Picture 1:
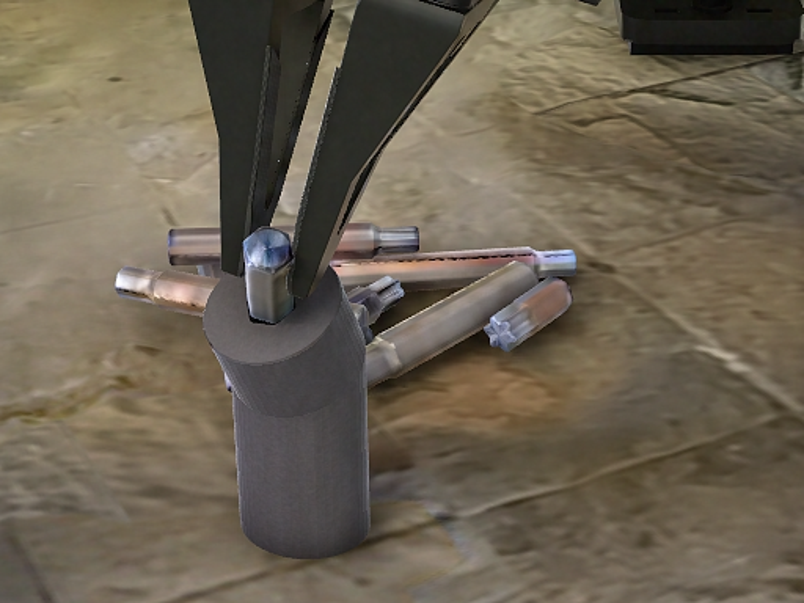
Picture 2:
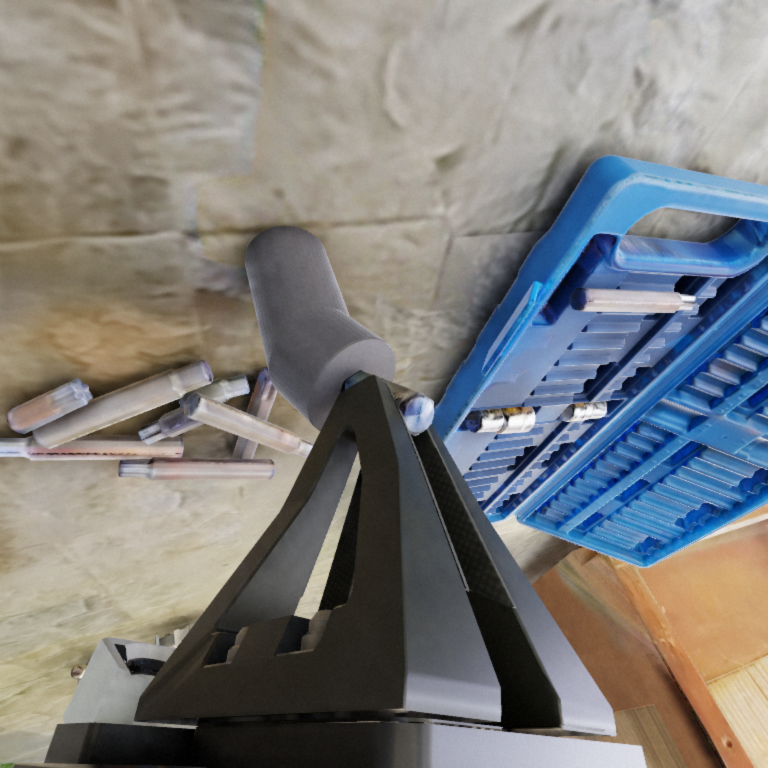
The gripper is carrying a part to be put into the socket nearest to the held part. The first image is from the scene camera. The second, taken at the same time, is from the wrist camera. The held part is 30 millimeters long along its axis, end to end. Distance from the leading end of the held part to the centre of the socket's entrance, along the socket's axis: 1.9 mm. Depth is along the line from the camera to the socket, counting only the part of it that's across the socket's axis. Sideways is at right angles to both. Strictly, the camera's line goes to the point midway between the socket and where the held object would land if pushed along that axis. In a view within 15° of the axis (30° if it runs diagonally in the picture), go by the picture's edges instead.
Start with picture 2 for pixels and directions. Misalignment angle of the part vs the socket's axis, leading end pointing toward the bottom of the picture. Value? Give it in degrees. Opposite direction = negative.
8

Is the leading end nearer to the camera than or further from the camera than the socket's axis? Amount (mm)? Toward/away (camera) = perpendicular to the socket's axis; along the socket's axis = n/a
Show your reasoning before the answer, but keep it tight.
Picture 2: leading end at (359, 388), socket at (354, 388)
Picture 1: leading end at (270, 302), socket at (271, 304)
Let g be the gap along the axis, d the offset away from picture 2's camera, and s the offset downward in picture 2
s ≈ -0.6 mm
In picture 2 it looks 1.1 mm out along the axis: 0.8 g + 0.6 d = 1.1
In picture 1 it looks 0.1 mm across the axis (right is positive): -0.68 d + 0.73 s = 0.1
Solving: g = 2.0 mm, d = -0.8 mm
So: nearer, 0.8 mm

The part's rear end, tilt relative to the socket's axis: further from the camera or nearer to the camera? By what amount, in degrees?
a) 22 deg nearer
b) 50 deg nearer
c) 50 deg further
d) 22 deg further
a
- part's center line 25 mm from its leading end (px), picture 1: (268, 257)
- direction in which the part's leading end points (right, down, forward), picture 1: [-0.05, 0.38, 0.92]
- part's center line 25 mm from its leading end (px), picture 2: (407, 410)
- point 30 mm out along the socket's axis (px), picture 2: (425, 446)
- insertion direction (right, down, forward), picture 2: [-0.65, -0.50, 0.57]
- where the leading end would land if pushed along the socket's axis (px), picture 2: (355, 385)
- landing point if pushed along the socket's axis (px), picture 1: (272, 307)

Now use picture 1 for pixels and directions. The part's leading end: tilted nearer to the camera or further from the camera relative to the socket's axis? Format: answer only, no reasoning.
further

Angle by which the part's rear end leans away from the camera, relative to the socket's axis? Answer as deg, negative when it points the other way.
-22
